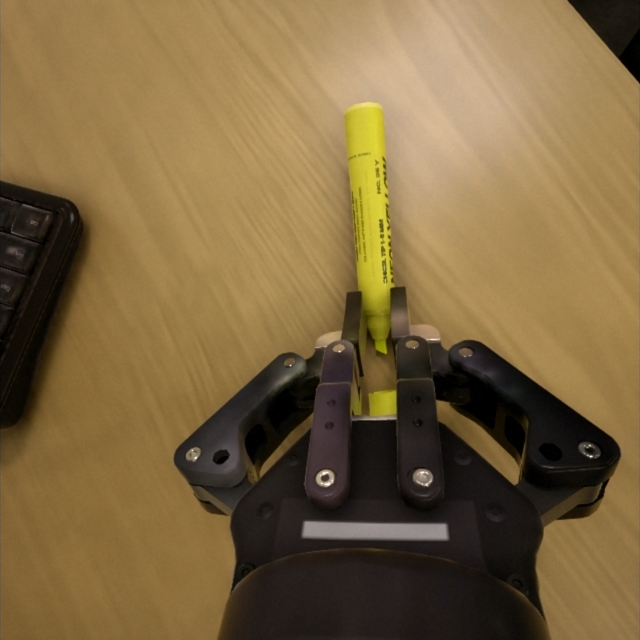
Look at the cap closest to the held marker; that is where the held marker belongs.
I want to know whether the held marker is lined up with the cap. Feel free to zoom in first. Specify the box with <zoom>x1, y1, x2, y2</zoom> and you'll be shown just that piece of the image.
<zoom>310, 290, 440, 420</zoom>
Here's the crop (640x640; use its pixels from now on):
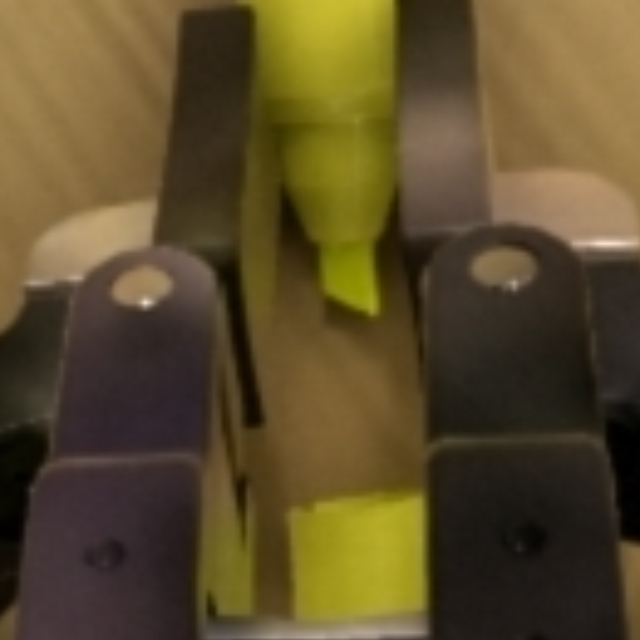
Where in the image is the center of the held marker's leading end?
(360, 313)
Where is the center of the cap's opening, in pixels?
(365, 501)
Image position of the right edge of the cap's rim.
(435, 491)
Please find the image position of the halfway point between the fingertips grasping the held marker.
(333, 87)
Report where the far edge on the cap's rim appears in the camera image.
(365, 496)
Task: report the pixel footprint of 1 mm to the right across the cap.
10.7
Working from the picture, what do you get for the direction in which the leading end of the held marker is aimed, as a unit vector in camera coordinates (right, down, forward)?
[0.09, 0.99, 0.11]
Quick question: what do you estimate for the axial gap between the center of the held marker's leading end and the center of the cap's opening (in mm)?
18 mm
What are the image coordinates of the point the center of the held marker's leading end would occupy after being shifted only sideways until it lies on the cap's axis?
(335, 316)
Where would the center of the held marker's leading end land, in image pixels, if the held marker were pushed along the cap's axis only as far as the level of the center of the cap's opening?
(389, 494)
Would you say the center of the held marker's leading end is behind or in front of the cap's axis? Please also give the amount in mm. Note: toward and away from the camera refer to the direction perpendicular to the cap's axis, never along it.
Can't tell exactly from this view: probably between 12 mm in front and 15 mm behind. I'd look again from closer, or from another side.
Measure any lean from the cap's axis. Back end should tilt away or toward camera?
away
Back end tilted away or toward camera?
toward
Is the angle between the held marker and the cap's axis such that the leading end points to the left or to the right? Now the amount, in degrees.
Left, 5°
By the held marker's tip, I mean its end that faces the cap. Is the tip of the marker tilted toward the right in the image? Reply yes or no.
no
